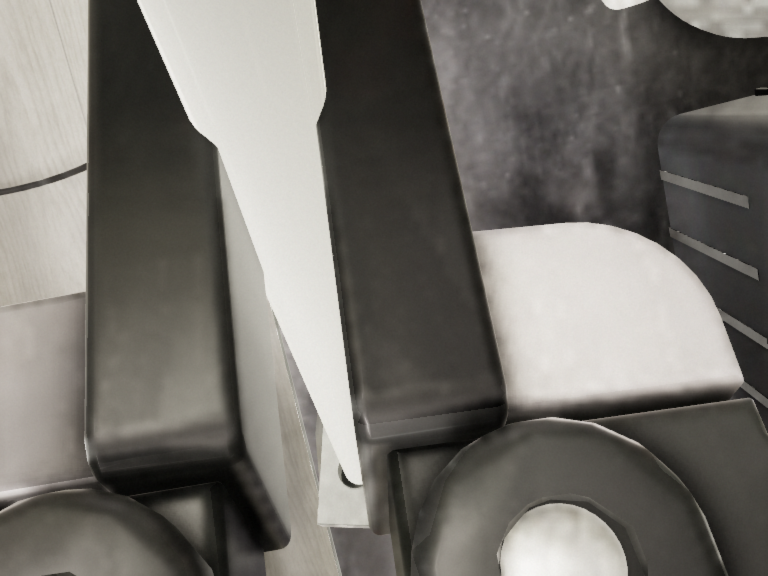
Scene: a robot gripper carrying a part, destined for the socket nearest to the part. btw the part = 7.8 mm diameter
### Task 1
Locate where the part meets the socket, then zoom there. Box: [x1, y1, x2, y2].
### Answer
[300, 410, 400, 510]
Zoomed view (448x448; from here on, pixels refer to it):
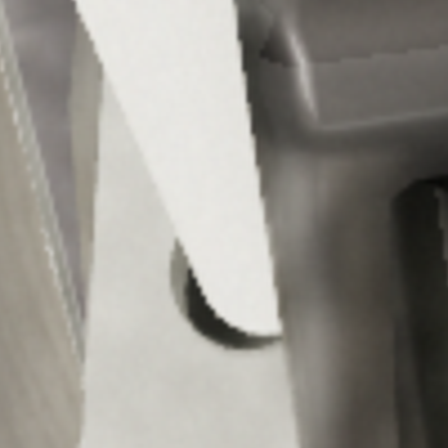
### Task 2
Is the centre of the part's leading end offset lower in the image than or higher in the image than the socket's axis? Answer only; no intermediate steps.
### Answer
Lower
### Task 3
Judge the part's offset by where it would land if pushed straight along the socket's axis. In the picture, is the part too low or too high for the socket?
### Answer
It's too low in the picture.
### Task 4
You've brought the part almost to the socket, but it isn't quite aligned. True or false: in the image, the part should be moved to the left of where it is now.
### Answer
True
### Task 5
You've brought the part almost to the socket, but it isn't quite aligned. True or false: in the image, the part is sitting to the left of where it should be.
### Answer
False
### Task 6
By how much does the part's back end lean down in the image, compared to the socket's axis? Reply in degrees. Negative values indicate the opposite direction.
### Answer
-1
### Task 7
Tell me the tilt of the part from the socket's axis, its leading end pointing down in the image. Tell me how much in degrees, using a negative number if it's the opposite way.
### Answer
1
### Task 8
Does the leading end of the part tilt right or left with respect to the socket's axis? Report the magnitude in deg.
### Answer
1 deg left
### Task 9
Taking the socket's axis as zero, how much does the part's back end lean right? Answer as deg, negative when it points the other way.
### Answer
1
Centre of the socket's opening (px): (246, 271)
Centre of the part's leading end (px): (265, 264)
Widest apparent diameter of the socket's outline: 157 px
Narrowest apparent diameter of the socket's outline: 152 px
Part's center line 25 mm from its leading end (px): (250, 210)
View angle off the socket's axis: 6 deg
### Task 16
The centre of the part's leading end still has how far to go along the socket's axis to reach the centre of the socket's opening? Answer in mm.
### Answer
Hard to tell from nearly end-on: roughly 0 to 22 mm. A look from the side would settle it.
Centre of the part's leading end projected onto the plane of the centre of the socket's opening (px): (278, 290)
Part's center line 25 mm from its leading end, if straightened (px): (241, 217)
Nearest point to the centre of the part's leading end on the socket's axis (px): (231, 243)
